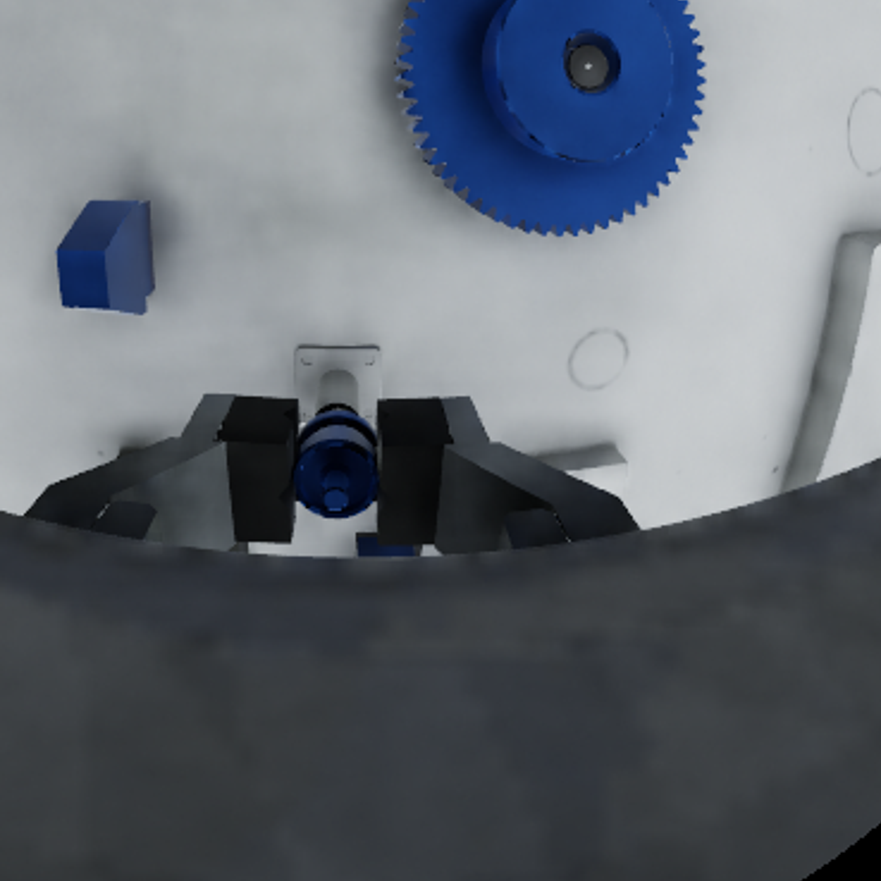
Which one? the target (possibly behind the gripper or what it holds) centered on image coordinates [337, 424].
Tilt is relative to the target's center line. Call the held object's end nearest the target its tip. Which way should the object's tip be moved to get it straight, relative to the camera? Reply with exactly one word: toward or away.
toward
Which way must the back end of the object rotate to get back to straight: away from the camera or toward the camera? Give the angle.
Away from the camera, 13°
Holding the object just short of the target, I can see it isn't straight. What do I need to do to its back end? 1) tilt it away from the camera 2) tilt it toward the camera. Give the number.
1
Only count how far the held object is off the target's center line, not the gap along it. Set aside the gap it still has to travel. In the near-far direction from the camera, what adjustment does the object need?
Move it nearer the camera.
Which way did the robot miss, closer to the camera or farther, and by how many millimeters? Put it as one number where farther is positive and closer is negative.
+2 mm
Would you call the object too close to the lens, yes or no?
No
